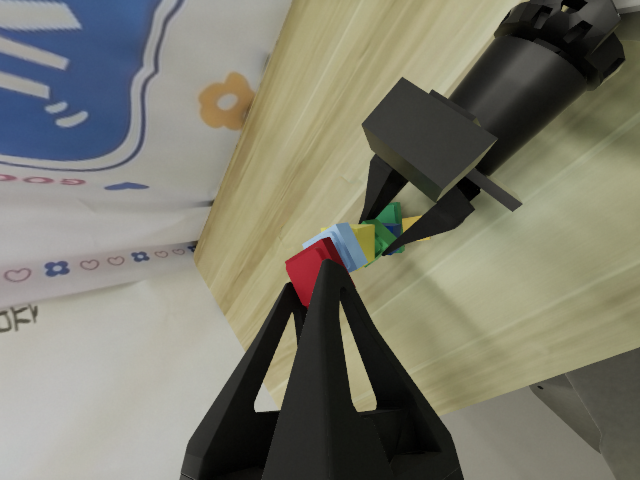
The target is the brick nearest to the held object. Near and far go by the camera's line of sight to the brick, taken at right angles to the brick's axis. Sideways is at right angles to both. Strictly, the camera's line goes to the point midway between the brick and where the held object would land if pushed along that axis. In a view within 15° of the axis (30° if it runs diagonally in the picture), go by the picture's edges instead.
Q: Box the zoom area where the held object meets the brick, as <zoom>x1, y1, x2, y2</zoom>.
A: <zoom>270, 220, 380, 330</zoom>
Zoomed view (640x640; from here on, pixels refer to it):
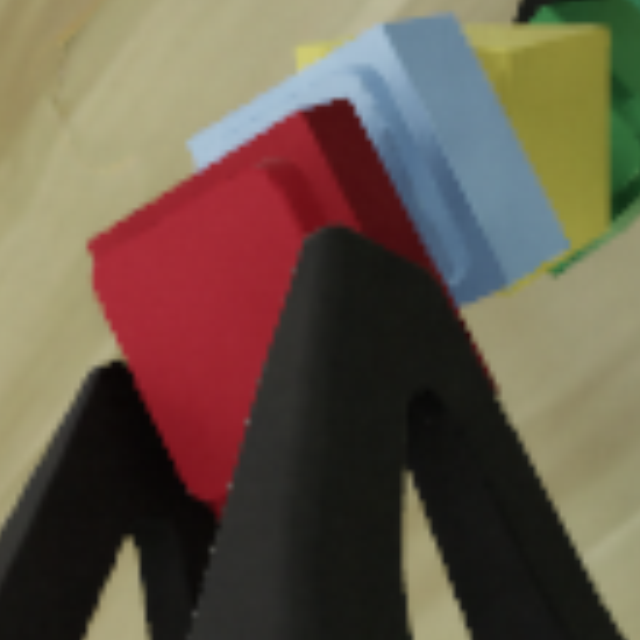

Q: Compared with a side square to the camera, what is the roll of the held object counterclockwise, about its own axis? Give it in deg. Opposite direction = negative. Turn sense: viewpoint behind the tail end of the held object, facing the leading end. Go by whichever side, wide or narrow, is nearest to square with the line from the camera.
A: 0

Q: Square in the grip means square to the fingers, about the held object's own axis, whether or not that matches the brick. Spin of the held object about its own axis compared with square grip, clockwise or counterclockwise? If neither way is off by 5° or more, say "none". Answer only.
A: none

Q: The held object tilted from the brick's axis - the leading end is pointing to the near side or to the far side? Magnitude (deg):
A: 0°

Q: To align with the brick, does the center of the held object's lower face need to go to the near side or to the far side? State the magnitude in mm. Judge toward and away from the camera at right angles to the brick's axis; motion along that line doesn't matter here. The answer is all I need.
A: Far side, 2.6 mm

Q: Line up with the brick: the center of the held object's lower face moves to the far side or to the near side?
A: Far side
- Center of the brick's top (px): [313, 217]
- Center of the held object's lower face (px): [307, 300]
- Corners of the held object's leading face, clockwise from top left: [141, 222], [351, 93], [505, 391], [268, 486]
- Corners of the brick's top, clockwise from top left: [183, 157], [351, 56], [461, 285], [278, 365]
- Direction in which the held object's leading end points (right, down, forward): [0.54, -0.14, 0.83]
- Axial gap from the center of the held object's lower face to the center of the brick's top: 10.3 mm
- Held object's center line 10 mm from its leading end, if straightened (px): [251, 326]
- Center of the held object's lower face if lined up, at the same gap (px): [259, 236]
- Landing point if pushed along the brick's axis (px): [358, 275]
